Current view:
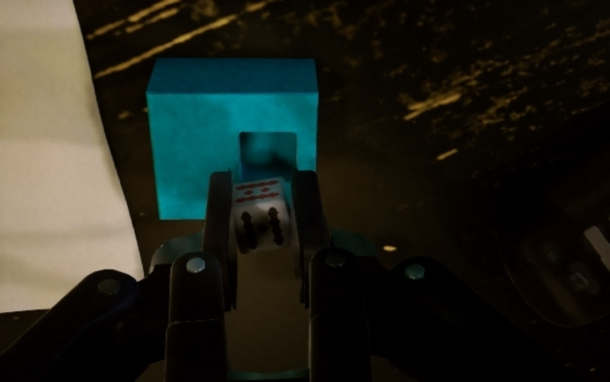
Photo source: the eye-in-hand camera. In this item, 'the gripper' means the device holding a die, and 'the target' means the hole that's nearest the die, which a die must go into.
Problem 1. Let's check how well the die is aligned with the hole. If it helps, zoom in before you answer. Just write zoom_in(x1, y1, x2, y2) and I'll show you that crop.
zoom_in(210, 90, 380, 260)
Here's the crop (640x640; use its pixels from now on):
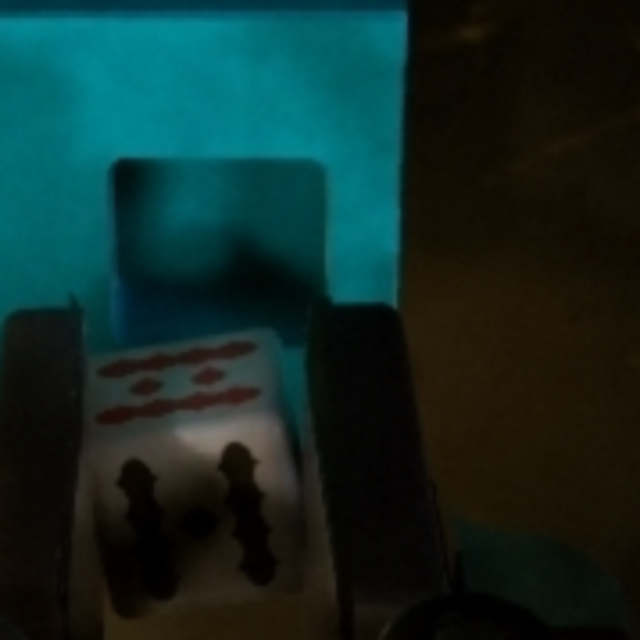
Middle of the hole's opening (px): (219,255)
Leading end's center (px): (196,422)
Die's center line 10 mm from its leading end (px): (196,485)
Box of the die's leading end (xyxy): [77, 318, 311, 523]
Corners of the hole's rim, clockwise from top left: (105,158), (331,159), (327,348), (111,348)
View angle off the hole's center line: 31 degrees
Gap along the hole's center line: 10.0 mm
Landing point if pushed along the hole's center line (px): (197,353)
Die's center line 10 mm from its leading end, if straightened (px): (194,497)
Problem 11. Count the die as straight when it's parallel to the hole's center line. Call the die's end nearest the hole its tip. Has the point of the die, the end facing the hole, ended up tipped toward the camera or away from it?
Away from it
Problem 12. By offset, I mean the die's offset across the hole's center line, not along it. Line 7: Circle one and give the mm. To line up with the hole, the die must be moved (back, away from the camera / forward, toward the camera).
Forward, toward the camera, 9.5 mm
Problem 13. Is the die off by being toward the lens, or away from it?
Away from the lens, 9.5 mm.
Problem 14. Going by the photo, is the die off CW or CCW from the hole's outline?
It's off 10° CCW.
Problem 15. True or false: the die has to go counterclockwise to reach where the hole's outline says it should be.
False.
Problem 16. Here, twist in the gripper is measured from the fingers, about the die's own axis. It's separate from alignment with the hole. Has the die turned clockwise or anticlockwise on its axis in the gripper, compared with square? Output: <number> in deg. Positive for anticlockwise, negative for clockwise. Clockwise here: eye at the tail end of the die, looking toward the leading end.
+9
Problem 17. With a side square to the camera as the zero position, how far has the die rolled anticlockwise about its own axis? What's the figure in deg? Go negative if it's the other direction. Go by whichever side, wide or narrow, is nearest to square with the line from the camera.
+10
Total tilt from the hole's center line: 6 degrees
